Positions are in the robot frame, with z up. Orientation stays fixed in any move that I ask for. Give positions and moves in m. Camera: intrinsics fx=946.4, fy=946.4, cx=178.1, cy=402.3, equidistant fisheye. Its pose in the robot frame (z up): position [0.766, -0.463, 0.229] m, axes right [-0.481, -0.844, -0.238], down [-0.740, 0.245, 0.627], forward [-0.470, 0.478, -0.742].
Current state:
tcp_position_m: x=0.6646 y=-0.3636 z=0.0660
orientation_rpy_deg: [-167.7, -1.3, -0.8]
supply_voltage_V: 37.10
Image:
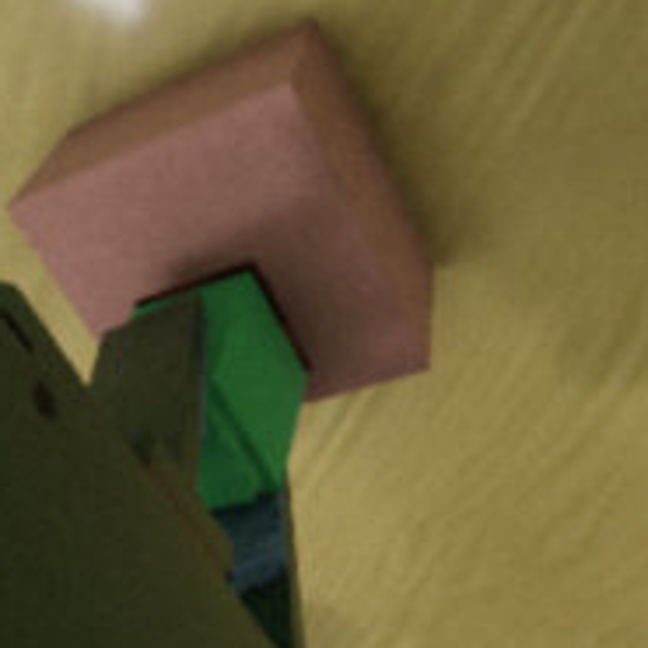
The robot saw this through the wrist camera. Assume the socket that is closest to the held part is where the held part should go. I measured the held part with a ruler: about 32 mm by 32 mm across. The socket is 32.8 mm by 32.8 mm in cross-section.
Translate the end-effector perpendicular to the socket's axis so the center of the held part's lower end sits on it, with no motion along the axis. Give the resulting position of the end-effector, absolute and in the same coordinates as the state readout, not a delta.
x=0.6658 y=-0.3648 z=0.0660

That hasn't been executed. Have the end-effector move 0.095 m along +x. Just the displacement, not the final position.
x=0.0950 y=0.0000 z=0.0000
